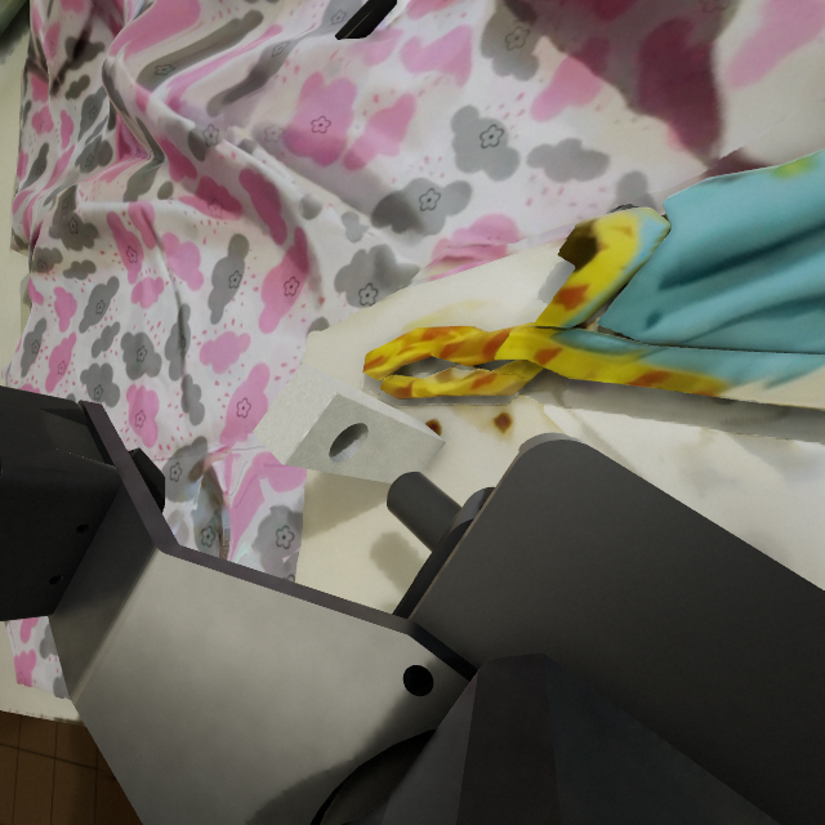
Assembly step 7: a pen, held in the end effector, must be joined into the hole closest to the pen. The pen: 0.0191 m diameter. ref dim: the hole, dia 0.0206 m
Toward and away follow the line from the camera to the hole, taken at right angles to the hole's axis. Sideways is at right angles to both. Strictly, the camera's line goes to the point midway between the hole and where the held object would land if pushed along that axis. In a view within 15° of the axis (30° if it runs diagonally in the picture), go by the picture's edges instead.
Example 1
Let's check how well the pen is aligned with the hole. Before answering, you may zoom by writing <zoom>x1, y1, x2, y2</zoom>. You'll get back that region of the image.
<zoom>250, 350, 450, 550</zoom>
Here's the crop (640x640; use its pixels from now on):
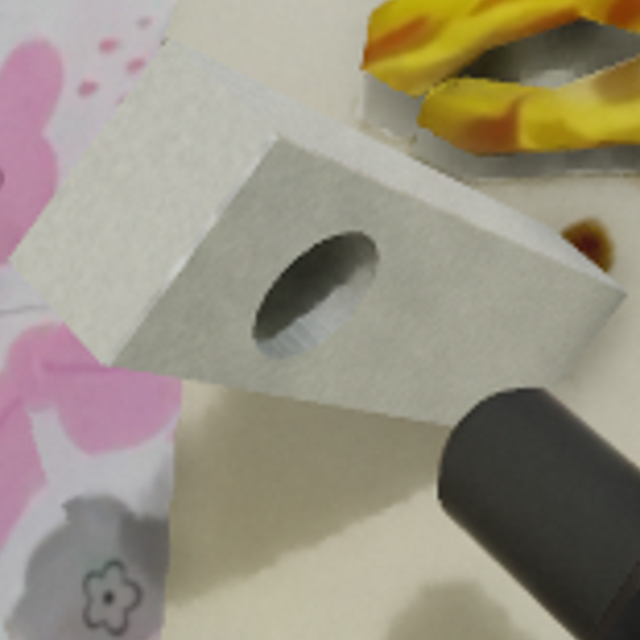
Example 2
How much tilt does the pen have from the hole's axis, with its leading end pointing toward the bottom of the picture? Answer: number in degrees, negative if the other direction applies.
1
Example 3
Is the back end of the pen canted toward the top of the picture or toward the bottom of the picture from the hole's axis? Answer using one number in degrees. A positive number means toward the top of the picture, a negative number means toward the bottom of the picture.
1
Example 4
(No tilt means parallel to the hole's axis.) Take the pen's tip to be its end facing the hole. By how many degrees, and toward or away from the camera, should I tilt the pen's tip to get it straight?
7 degrees, toward the camera.
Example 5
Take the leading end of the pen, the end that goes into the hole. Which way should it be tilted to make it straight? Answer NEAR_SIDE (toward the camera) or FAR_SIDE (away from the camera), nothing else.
NEAR_SIDE
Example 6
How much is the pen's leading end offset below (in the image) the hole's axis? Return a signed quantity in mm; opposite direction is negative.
-2
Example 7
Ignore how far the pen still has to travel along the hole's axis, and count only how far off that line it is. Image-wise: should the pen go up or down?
Down
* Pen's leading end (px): (482, 437)
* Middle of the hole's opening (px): (317, 296)
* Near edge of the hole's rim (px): (286, 266)
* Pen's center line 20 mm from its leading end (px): (597, 541)
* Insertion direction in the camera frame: [-0.68, -0.57, 0.46]
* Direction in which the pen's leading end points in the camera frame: [-0.67, -0.50, 0.56]
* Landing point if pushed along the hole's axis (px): (325, 286)
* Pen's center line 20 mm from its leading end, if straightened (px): (599, 549)
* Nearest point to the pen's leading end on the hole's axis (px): (474, 447)
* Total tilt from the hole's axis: 7 degrees
